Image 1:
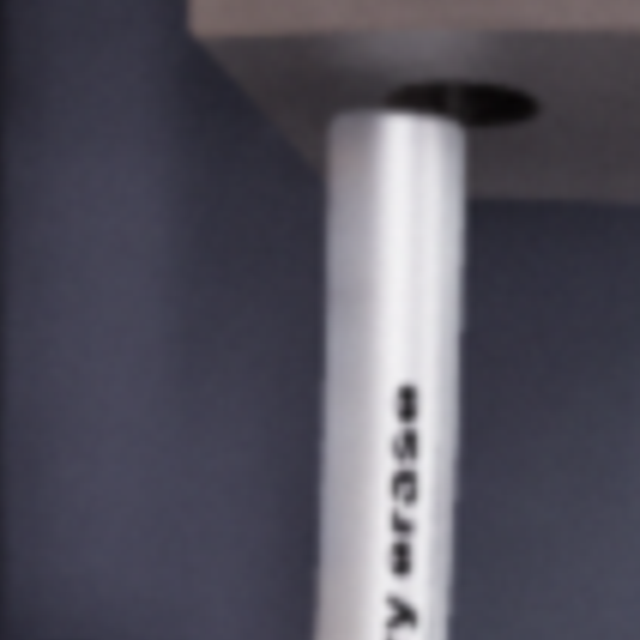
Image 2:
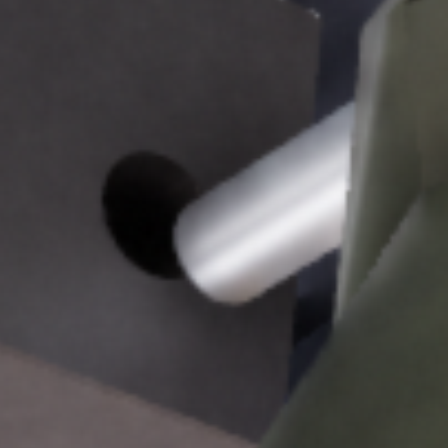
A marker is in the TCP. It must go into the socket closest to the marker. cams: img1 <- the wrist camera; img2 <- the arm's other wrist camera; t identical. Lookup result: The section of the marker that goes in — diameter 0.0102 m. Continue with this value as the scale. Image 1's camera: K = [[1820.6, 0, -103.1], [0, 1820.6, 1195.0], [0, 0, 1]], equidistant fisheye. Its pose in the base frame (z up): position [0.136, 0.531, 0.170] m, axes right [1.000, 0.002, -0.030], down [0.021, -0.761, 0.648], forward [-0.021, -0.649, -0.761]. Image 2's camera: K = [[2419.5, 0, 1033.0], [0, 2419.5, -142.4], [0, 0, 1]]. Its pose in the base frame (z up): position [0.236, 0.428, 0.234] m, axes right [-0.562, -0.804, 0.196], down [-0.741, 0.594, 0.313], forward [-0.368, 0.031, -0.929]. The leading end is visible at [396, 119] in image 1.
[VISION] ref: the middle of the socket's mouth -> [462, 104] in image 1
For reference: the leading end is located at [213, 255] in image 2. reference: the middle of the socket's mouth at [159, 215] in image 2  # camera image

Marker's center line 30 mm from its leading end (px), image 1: [387, 495]
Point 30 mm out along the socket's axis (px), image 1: [460, 473]
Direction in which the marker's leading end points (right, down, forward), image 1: [0.00, -0.91, -0.41]
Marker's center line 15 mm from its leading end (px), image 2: [334, 181]
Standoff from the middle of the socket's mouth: 2 mm
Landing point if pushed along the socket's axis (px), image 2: [196, 264]
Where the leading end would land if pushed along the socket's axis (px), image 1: [395, 92]
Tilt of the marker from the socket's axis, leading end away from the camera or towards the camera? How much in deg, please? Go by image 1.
Towards, 7°
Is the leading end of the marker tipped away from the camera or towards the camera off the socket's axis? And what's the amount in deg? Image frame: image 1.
Towards, 7°
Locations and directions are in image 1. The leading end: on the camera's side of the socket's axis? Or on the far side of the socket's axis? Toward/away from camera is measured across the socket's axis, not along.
Camera's side
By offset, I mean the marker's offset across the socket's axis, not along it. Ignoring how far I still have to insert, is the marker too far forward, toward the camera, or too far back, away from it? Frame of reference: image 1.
It's too far forward.
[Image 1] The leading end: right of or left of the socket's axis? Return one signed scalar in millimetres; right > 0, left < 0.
-5
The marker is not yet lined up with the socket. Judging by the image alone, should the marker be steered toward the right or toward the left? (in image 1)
Toward the right
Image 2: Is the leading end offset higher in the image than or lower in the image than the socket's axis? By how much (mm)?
Lower, 6 mm
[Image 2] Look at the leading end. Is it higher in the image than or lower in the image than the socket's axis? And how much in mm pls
Lower, 6 mm
